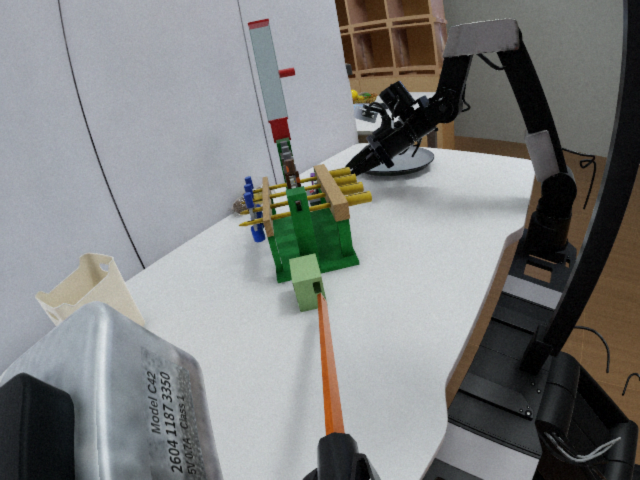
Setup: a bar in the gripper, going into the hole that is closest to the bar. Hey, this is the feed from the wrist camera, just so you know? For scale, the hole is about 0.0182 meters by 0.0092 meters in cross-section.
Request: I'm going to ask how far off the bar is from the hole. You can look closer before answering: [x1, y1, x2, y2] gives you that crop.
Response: [270, 240, 370, 340]
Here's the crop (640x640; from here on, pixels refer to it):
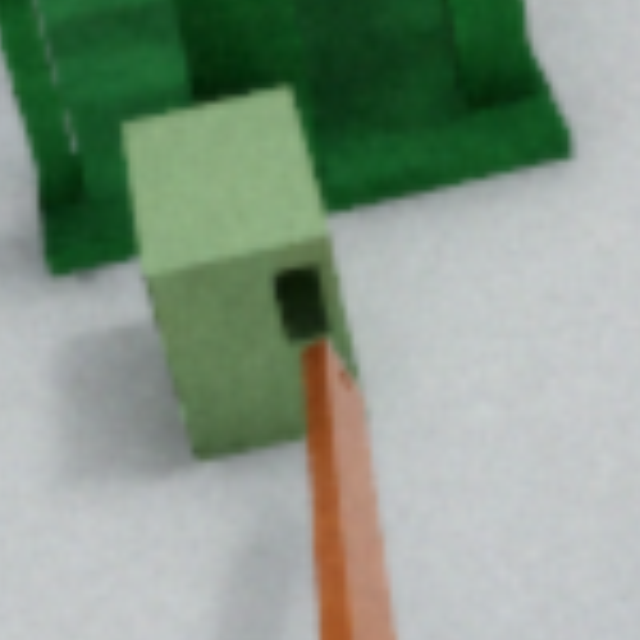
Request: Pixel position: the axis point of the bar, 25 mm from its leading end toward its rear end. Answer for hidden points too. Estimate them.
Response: [334, 394]
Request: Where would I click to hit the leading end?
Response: [330, 351]
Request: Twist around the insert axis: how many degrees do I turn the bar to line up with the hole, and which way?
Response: 21°, clockwise
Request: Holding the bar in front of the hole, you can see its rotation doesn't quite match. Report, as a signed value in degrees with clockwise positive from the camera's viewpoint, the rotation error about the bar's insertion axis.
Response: -21 degrees
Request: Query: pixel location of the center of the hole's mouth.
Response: [301, 304]
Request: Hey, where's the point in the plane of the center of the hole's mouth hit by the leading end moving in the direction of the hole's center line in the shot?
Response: [319, 308]
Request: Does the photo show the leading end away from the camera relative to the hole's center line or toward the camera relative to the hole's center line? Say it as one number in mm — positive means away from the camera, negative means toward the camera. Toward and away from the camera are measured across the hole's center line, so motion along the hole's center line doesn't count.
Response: 2
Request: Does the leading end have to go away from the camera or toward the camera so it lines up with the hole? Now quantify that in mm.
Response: Toward, 2 mm
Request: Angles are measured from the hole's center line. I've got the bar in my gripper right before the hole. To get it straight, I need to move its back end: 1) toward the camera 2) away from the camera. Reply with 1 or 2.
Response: 2
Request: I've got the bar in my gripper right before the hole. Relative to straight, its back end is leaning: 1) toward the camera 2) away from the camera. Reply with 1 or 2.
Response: 1
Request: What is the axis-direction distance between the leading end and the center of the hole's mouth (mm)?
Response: 14 mm
